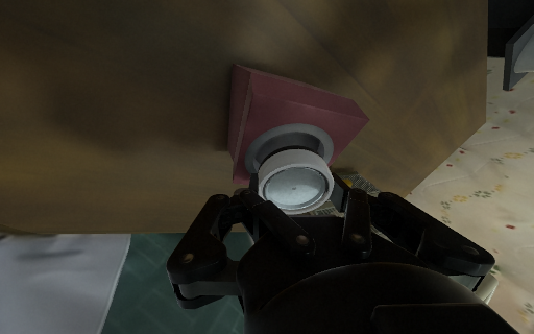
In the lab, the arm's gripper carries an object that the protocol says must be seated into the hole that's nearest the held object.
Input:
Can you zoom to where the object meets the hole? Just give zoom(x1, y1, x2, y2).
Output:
zoom(230, 100, 370, 240)
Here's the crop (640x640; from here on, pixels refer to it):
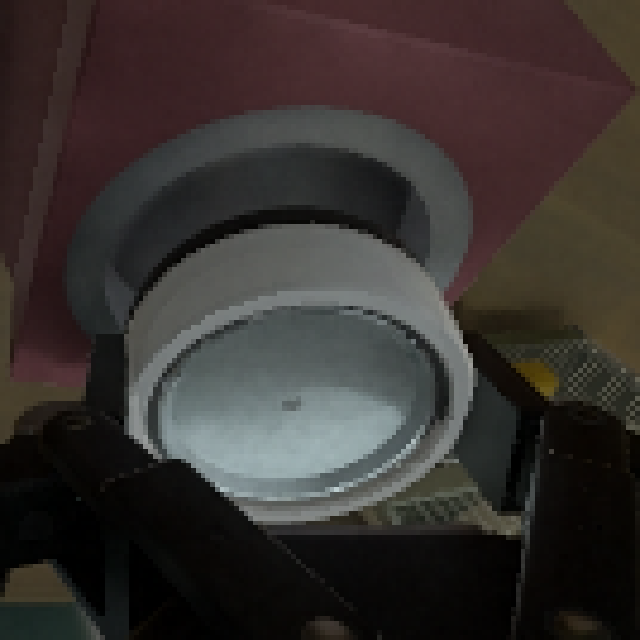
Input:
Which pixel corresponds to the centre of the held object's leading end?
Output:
(278, 334)
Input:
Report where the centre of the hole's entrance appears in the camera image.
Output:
(267, 275)
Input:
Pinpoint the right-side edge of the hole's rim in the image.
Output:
(431, 236)
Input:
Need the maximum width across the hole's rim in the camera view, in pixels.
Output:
333 px
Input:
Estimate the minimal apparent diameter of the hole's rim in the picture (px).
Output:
215 px
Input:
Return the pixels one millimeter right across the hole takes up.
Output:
4.5
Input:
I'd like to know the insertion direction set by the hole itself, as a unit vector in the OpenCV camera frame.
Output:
[-0.09, -0.77, 0.63]
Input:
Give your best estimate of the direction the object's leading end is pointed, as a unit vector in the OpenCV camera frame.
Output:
[-0.03, -0.64, 0.77]
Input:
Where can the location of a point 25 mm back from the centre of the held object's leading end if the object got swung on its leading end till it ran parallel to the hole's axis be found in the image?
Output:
(300, 428)
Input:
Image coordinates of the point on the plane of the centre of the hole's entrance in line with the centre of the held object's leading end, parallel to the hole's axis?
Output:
(272, 311)
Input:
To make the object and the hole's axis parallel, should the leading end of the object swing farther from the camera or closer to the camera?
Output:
Closer
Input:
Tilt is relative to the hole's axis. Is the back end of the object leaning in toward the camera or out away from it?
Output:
toward
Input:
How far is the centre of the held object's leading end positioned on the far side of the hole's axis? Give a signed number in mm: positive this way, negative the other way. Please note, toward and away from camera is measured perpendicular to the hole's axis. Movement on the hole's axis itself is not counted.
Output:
13.2
